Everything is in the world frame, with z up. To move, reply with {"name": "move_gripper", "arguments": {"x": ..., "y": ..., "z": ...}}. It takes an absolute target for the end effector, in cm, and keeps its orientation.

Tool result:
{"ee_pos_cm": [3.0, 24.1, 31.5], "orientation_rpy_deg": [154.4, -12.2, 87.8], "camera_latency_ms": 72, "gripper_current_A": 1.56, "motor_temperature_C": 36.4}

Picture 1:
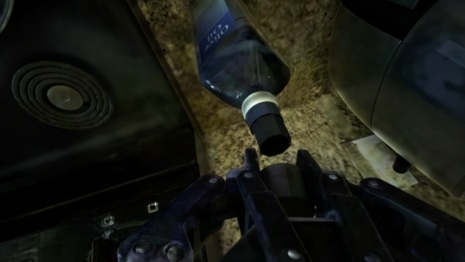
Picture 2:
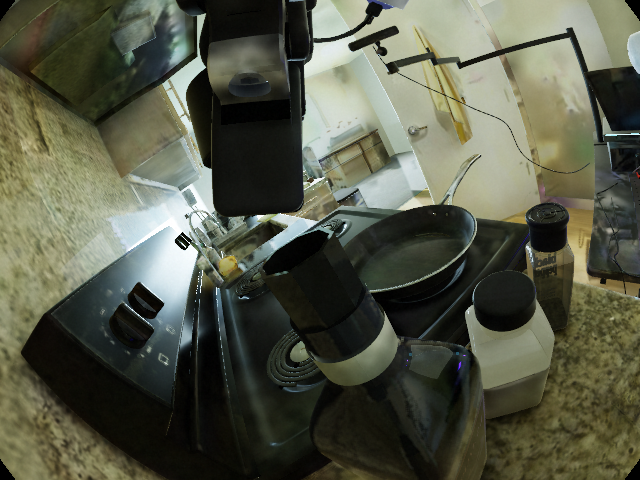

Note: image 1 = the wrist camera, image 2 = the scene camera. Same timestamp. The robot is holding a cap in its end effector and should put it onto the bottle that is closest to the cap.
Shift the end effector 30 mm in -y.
{"name": "move_gripper", "arguments": {"x": 3.0, "y": 21.1, "z": 31.5}}
